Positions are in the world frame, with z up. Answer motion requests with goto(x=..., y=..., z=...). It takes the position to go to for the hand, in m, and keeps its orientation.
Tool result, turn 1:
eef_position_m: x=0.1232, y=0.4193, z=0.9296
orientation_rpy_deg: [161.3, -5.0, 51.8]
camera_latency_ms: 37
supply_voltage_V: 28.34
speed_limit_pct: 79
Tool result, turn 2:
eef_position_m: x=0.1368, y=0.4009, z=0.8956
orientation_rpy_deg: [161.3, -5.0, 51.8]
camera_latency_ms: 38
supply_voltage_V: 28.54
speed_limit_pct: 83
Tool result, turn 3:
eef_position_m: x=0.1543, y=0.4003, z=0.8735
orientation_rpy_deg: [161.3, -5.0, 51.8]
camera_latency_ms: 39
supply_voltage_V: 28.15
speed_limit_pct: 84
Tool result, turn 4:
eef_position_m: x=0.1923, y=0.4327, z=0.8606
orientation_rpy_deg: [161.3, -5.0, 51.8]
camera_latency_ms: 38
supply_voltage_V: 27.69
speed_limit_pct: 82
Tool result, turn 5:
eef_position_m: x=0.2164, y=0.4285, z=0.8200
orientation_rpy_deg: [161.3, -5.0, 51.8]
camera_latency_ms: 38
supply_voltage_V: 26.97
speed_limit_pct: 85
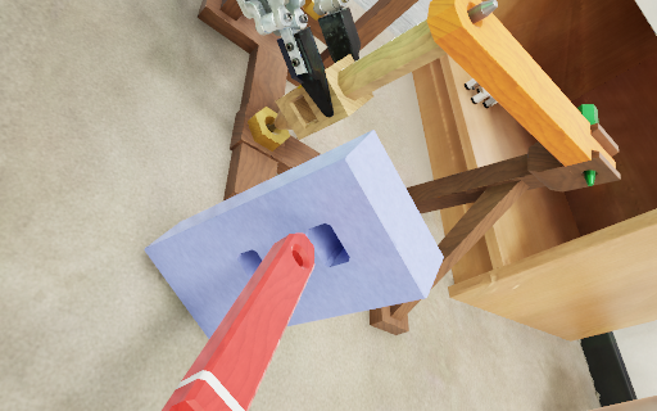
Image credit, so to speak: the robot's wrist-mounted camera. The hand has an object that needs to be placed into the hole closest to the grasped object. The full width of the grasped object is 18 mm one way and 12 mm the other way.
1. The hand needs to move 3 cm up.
goto(x=0.2164, y=0.4285, z=0.8500)
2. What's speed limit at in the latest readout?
85%
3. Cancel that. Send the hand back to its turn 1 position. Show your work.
Now at x=0.2164, y=0.4285, z=0.8200
Move by x=-0.0932, y=-0.0092, z=0.1096
x: 0.2164 - 0.0932 = 0.1232
y: 0.4285 - 0.0092 = 0.4193
z: 0.8200 + 0.1096 = 0.9296
Answer: goto(x=0.1232, y=0.4193, z=0.9296)
